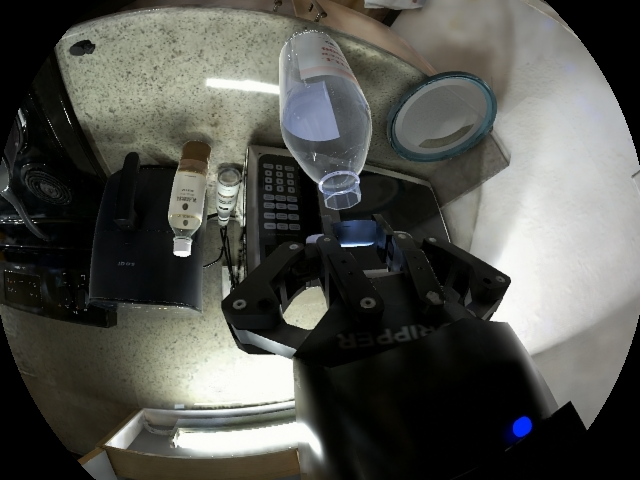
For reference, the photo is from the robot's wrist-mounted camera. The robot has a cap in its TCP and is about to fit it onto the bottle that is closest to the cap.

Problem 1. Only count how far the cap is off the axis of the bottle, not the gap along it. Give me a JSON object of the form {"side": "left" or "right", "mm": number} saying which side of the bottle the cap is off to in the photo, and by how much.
{"side": "right", "mm": 4}

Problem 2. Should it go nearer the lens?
Yes

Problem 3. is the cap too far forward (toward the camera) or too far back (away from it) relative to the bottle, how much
too far back, 12 mm

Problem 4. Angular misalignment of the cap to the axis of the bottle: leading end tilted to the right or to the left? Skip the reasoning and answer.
right

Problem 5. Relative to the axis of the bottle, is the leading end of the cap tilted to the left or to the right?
right

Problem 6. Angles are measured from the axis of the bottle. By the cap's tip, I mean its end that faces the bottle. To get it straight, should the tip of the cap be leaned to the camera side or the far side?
Lean it 15° to the far side.

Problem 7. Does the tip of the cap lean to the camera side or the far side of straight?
It leans to the camera side, by 15°.

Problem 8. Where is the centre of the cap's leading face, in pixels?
(352, 223)

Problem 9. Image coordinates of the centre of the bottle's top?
(343, 200)

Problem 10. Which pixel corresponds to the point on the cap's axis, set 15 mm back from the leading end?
(354, 243)

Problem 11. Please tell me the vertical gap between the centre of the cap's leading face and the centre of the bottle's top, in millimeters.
13 mm

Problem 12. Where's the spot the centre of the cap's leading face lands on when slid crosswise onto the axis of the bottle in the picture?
(346, 217)

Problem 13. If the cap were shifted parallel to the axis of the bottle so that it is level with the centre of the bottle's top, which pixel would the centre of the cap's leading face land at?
(349, 207)

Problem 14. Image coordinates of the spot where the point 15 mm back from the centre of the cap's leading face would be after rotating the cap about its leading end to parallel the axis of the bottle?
(356, 242)

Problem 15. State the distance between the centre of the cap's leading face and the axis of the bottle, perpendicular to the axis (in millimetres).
12 mm
